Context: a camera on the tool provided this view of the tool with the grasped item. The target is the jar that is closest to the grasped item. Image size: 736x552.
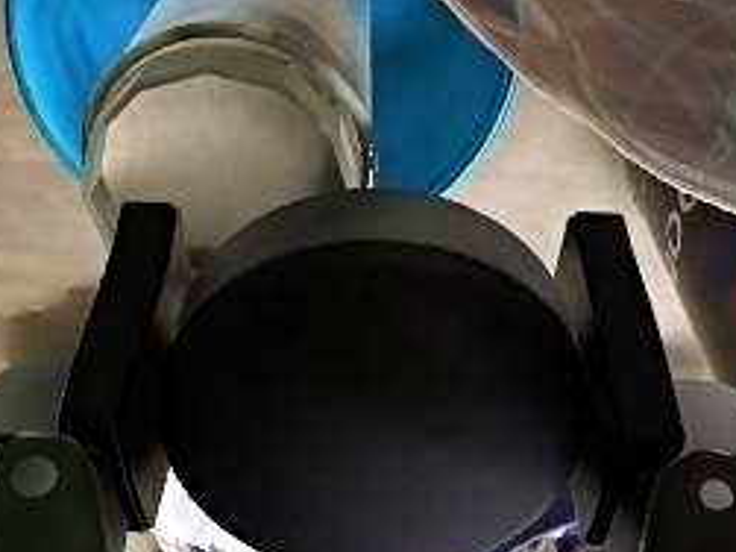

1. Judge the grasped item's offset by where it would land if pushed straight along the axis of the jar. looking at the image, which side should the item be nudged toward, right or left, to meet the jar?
left

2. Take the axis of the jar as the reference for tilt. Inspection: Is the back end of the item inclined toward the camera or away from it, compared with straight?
The back end is inclined 7° toward the camera.

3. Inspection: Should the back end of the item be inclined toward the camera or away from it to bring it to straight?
The back end should be inclined 7° away from the camera.

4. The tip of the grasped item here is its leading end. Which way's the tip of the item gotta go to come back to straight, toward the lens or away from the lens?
Toward
